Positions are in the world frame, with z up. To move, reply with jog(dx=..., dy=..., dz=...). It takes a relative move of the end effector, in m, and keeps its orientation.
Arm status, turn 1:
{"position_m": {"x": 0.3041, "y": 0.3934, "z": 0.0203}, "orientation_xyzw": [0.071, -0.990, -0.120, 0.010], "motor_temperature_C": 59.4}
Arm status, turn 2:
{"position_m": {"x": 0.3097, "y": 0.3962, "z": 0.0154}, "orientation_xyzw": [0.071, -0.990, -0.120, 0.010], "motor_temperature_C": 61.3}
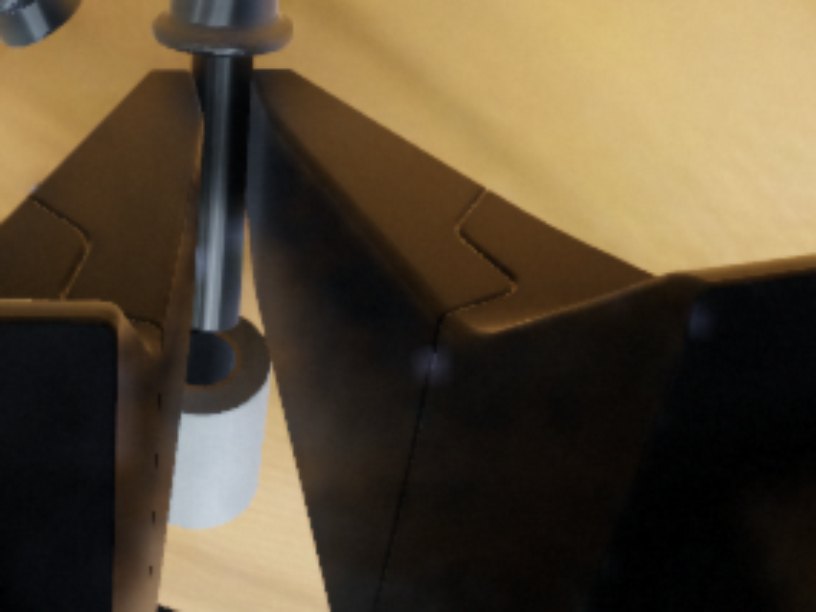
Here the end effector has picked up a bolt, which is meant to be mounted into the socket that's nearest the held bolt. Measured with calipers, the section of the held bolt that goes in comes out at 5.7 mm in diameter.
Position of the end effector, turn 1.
{"x": 0.3041, "y": 0.3934, "z": 0.0203}

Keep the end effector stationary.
jog(dx=0.0000, dy=0.0000, dz=0.0000)
